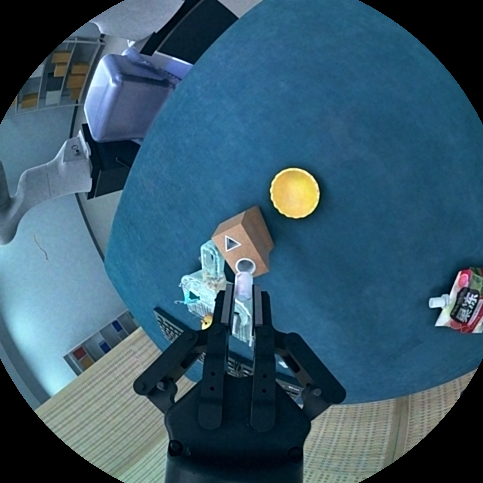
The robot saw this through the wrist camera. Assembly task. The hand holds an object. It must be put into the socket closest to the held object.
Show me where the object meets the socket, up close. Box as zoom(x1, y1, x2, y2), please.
zoom(190, 230, 290, 330)
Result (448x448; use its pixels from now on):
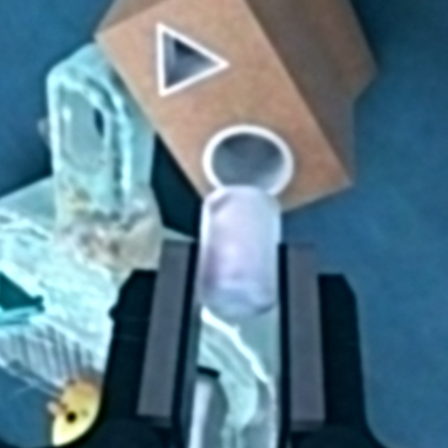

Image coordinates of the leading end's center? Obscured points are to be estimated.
x=241, y=202

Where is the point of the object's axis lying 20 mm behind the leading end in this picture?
x=238, y=297

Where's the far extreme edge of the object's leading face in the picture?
x=236, y=221

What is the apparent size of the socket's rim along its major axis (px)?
76 px

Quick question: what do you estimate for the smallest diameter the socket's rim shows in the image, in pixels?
62 px

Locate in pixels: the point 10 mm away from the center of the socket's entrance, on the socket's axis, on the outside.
x=243, y=192

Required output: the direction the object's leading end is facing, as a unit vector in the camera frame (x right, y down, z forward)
[0.04, -0.75, 0.66]

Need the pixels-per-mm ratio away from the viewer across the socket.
4.0

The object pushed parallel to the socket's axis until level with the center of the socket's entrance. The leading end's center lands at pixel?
x=248, y=164

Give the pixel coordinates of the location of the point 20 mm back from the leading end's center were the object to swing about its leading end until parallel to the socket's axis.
x=229, y=271

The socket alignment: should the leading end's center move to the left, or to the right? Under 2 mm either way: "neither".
neither

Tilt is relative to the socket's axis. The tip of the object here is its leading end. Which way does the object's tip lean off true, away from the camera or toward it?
Toward

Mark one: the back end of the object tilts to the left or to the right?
right

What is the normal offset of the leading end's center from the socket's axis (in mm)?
0.2 mm
